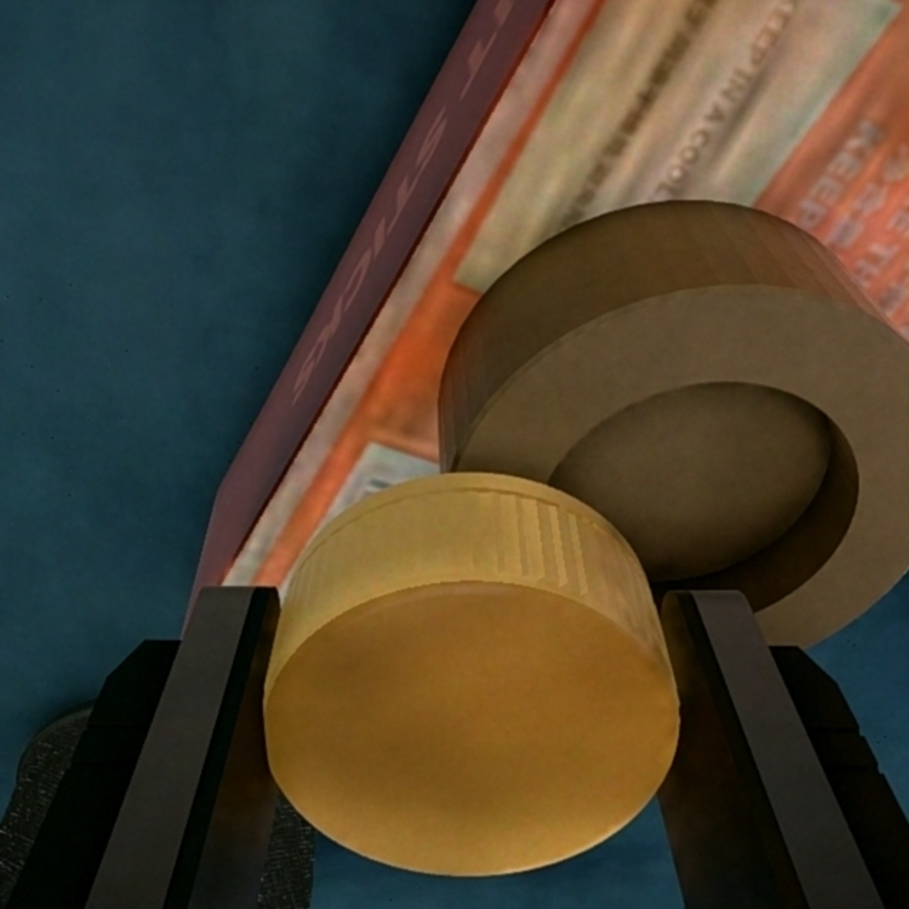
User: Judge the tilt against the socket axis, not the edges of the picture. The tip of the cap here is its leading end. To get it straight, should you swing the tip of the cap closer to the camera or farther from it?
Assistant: closer

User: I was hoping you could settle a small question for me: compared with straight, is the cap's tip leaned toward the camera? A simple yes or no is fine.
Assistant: No

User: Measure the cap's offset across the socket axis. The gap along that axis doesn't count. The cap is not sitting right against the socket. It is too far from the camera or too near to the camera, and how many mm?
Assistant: Too near to the camera, by 11.5 mm.

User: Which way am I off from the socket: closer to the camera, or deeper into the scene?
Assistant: Closer to the camera.

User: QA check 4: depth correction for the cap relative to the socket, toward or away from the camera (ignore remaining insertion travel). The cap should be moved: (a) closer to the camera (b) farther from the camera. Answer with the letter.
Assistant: b

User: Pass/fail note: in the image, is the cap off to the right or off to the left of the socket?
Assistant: Off to the left

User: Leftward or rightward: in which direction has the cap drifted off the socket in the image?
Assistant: Leftward

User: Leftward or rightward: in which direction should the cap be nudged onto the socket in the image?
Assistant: Rightward
